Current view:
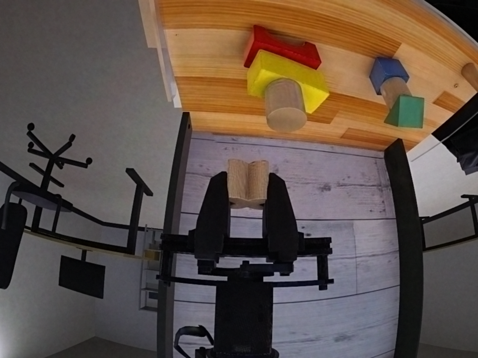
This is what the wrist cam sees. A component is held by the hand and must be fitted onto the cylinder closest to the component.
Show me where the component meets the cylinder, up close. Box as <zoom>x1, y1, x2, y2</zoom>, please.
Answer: <zoom>170, 50, 330, 210</zoom>
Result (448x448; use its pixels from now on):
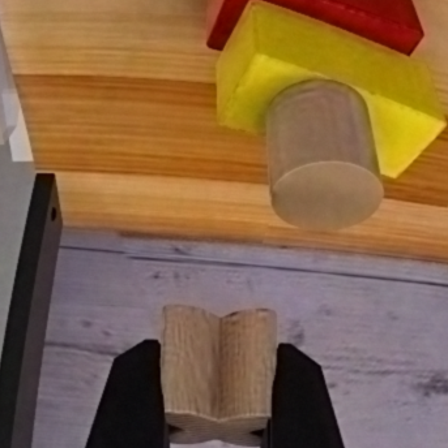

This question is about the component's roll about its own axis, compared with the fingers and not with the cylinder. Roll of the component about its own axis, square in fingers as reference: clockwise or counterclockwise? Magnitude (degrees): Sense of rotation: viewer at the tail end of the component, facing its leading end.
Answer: 0°

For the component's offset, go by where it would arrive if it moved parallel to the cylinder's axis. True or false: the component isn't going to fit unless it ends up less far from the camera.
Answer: True

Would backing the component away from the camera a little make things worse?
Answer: Yes

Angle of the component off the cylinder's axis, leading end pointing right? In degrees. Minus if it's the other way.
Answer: 0

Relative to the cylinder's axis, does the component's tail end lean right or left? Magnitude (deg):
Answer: 0°

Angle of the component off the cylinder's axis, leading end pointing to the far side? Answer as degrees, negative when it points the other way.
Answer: 0
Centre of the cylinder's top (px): (327, 199)
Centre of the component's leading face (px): (218, 330)
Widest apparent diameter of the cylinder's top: 114 px
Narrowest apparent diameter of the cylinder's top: 70 px
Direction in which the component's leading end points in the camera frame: [0.04, -0.92, 0.38]
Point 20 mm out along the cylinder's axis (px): (333, 267)
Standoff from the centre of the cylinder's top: 32 mm
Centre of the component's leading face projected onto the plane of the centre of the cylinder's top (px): (220, 220)
